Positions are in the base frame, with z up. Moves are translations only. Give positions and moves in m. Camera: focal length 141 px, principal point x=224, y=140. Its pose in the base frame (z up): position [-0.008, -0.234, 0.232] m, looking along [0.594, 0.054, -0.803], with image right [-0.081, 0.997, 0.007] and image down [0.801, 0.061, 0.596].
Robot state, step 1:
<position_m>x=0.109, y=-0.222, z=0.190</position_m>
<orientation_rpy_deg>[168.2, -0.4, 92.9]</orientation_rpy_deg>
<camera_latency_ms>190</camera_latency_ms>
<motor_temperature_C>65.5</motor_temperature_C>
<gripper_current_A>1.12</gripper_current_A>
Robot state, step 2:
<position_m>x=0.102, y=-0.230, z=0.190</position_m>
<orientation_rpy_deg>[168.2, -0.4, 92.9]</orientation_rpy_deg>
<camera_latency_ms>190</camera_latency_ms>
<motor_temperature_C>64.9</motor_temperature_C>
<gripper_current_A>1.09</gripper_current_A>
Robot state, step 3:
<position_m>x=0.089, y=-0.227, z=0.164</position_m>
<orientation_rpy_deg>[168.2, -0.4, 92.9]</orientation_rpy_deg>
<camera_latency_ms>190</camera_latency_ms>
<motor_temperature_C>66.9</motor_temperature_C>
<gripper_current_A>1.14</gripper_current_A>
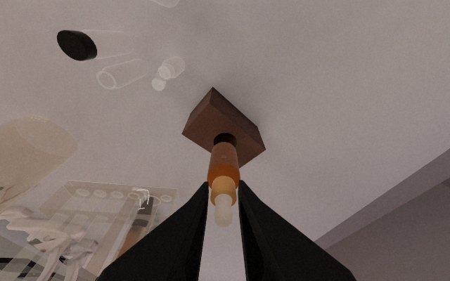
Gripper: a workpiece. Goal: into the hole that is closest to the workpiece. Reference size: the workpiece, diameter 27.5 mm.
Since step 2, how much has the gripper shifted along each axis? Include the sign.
x=-0.013, y=0.003, z=-0.026

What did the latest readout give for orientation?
[168.2, -0.4, 92.9]

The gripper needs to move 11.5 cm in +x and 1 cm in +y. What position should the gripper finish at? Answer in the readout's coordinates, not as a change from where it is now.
x=0.204, y=-0.217, z=0.164
